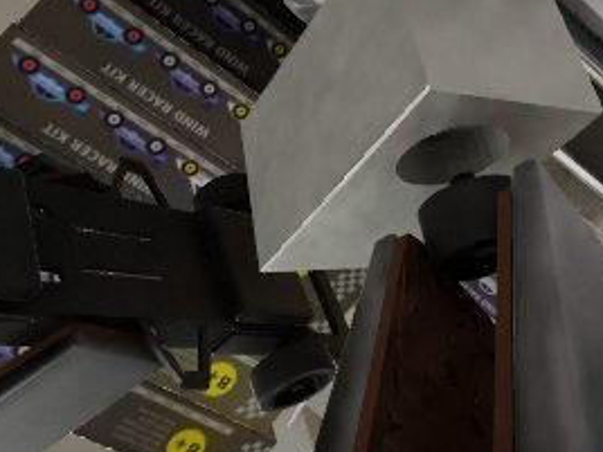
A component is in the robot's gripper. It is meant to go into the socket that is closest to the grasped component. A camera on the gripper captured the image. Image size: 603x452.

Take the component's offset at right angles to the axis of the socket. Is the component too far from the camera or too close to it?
Too far from the camera, by 2.6 mm.
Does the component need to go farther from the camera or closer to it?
Closer to the camera, by 2.6 mm.
